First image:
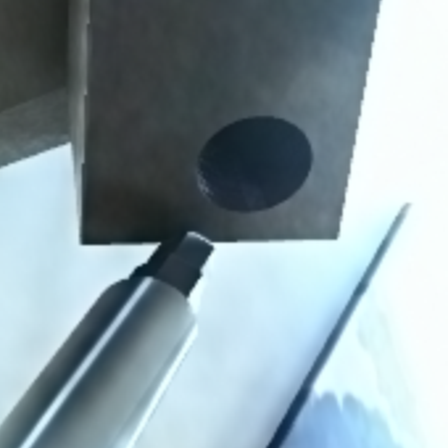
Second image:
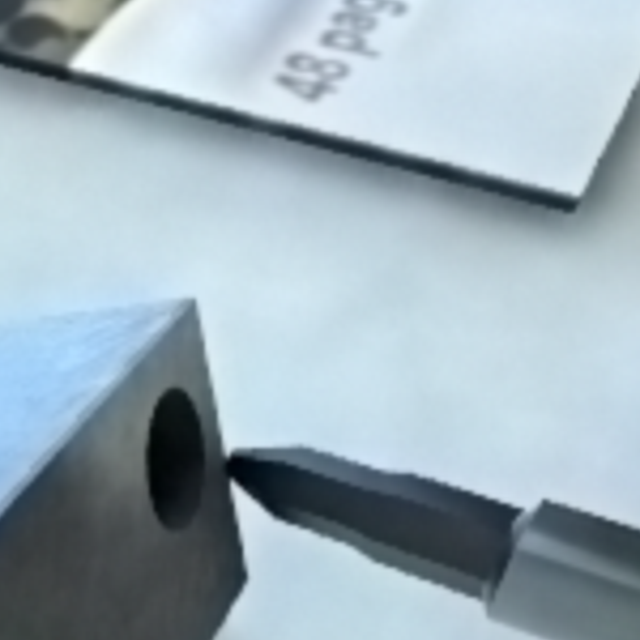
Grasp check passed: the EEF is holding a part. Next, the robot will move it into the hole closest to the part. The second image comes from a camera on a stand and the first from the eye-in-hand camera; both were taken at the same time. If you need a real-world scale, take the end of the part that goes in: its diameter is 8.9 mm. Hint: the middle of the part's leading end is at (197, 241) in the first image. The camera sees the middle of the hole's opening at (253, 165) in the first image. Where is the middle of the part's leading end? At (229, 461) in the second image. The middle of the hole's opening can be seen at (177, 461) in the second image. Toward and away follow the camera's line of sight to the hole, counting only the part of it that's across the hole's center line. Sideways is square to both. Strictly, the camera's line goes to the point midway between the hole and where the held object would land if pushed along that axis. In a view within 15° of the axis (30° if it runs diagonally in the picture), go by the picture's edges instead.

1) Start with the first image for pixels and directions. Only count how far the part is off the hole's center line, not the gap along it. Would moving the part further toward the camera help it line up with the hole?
Yes

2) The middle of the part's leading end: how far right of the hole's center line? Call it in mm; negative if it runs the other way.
-6.9

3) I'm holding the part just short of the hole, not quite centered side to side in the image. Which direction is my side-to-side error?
Leftward.

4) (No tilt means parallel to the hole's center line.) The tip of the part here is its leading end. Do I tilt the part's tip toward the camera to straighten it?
Yes.

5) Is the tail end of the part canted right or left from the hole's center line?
left

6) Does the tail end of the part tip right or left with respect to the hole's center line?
left

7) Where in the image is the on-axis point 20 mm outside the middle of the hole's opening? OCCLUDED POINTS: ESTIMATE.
(292, 268)

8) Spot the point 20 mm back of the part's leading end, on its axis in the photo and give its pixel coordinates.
(148, 315)

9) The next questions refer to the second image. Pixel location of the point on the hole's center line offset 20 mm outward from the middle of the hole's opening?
(485, 445)

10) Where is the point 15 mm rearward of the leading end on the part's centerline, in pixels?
(419, 527)

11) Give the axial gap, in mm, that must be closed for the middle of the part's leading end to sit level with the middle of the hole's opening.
0.4 mm

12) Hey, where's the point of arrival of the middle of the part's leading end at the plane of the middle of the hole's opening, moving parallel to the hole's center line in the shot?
(224, 462)

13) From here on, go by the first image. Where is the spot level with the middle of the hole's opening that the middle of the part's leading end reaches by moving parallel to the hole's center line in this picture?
(196, 239)
